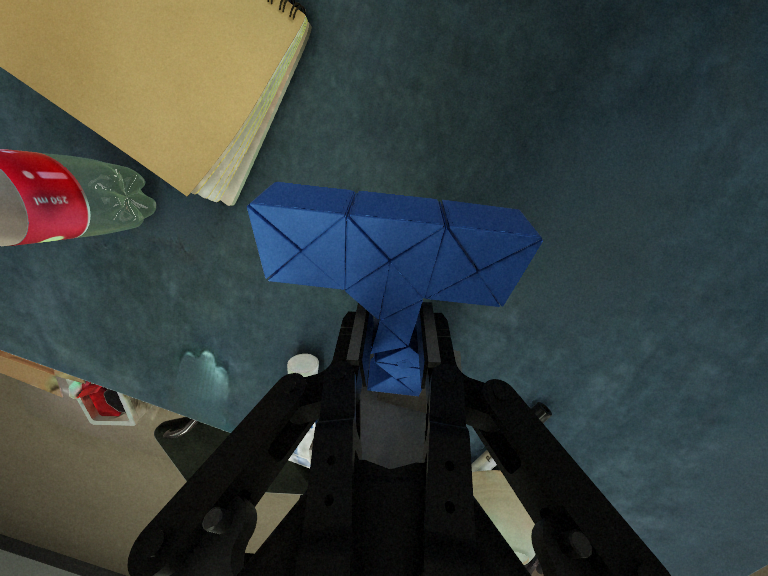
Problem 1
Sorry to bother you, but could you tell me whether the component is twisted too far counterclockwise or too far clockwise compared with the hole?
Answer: Counterclockwise
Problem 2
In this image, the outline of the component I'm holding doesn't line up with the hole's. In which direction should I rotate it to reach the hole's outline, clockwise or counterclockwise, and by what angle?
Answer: Clockwise, 8°.
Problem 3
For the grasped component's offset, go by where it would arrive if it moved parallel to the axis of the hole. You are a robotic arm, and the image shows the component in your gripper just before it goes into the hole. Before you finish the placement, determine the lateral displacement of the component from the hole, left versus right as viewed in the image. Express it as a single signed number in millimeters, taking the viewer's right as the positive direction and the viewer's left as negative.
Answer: -12.7 mm
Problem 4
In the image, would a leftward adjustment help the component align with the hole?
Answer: No
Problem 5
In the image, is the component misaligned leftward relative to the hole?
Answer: Yes
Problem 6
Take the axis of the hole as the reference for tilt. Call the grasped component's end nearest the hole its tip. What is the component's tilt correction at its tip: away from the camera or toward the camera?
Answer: The tip needs 6° toward the camera.
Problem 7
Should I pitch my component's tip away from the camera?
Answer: No.
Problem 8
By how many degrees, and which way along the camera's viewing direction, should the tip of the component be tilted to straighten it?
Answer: 6° toward the camera
